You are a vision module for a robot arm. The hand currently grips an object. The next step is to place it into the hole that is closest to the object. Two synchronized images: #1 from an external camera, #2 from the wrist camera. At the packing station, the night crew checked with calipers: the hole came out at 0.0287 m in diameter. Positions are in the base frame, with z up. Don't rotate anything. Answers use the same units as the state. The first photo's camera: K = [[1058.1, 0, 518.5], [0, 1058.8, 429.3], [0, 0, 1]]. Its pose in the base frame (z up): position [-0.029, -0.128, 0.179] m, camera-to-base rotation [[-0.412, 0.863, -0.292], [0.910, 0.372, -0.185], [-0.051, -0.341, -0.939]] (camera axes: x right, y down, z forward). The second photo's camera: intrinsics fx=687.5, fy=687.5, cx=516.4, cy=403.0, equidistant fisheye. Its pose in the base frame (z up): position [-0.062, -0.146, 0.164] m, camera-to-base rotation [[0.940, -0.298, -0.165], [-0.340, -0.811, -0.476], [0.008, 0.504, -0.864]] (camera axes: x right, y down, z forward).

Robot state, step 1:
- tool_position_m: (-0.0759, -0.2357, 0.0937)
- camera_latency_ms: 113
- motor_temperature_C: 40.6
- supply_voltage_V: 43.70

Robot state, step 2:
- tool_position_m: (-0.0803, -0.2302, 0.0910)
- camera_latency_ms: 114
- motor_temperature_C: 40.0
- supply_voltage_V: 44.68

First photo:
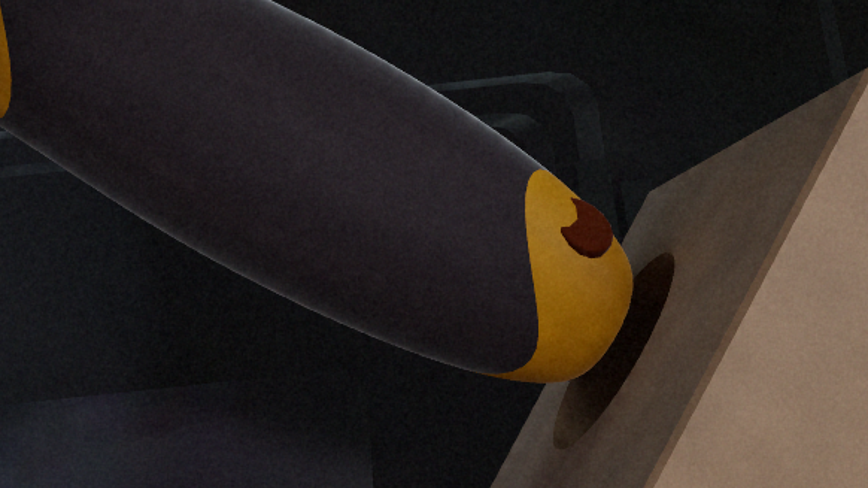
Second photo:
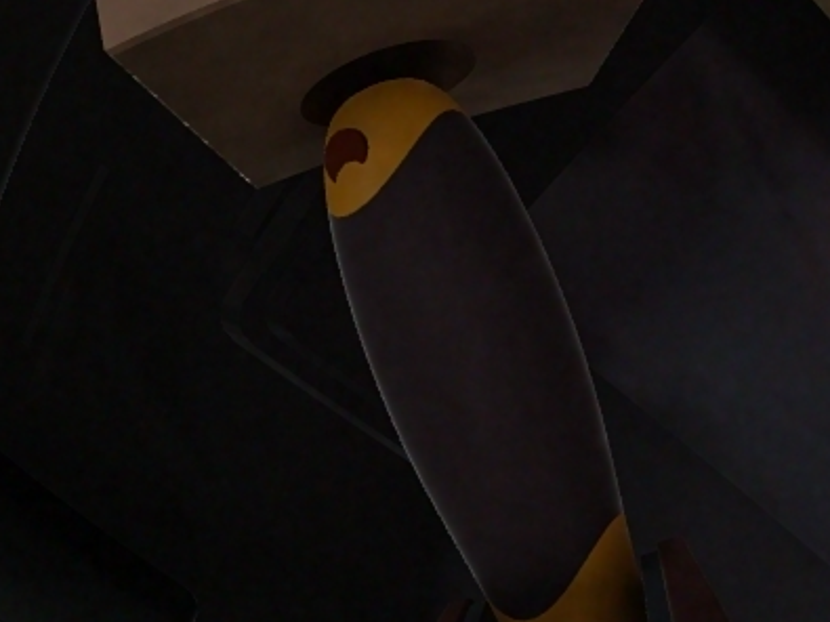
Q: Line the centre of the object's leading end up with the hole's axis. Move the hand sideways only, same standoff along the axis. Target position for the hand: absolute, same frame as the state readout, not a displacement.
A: (-0.0787, -0.2310, 0.0890)
